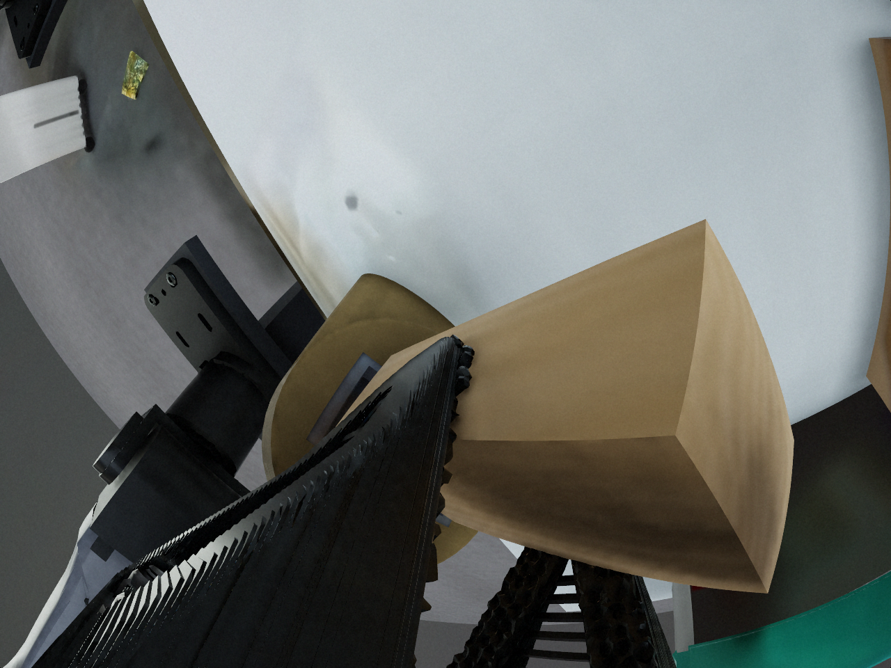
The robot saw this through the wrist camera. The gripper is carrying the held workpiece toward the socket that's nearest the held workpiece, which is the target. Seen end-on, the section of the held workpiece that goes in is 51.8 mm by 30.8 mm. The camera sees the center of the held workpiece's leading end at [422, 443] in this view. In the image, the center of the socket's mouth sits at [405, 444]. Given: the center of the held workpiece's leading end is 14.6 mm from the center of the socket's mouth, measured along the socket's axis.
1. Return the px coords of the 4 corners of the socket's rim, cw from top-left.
[368, 364], [475, 444], [442, 517], [320, 440]

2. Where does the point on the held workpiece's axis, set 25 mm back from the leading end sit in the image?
[465, 445]

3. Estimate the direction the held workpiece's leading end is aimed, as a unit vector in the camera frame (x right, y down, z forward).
[-0.50, 0.21, 0.84]

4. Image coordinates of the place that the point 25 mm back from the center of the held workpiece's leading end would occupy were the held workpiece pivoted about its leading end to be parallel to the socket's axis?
[470, 436]

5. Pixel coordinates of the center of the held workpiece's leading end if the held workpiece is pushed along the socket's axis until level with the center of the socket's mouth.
[401, 445]

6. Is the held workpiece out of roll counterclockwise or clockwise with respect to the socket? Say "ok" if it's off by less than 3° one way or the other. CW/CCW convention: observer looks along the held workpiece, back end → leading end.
Clockwise

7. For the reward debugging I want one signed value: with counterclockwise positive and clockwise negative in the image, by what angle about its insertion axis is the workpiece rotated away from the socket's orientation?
-4°

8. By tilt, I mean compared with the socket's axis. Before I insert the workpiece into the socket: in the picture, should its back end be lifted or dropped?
Lifted

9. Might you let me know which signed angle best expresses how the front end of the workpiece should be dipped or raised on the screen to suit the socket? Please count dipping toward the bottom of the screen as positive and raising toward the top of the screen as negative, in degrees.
+5°

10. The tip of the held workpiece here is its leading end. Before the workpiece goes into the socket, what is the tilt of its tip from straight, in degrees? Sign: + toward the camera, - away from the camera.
-4°

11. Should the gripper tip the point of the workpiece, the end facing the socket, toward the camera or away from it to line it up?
Toward the camera

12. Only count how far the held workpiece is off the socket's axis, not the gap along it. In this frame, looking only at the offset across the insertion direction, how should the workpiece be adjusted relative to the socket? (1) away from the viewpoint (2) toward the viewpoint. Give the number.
1

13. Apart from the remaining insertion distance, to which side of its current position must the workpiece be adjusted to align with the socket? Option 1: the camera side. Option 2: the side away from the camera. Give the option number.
2

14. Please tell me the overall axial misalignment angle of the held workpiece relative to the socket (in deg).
7
